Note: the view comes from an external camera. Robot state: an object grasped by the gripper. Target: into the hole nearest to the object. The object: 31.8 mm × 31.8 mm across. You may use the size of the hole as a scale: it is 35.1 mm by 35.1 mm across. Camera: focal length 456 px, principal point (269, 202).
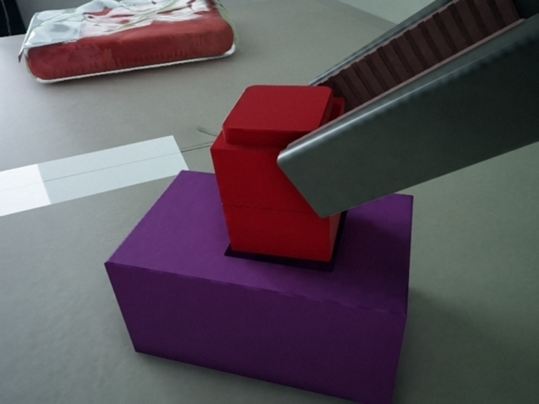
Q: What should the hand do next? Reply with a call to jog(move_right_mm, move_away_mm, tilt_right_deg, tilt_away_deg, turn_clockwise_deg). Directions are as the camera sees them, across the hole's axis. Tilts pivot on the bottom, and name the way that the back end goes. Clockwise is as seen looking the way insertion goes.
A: jog(-0.4, 0.0, 3, 3, 1)
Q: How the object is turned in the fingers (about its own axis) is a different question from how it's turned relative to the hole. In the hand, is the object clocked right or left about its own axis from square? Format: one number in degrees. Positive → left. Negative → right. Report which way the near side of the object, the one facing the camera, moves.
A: 1
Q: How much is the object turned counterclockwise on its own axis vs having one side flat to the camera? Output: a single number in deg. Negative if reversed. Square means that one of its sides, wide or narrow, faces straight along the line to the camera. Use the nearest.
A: -17
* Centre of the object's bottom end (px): (290, 222)
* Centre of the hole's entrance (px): (289, 229)
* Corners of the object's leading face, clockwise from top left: (258, 190), (344, 197), (330, 262), (231, 250)
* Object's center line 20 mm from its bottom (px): (285, 174)
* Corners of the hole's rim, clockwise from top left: (255, 194), (348, 205), (332, 273), (223, 255)
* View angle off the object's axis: 49°
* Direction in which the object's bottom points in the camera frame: [0.10, 0.77, 0.62]
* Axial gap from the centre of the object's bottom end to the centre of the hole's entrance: 2.9 mm
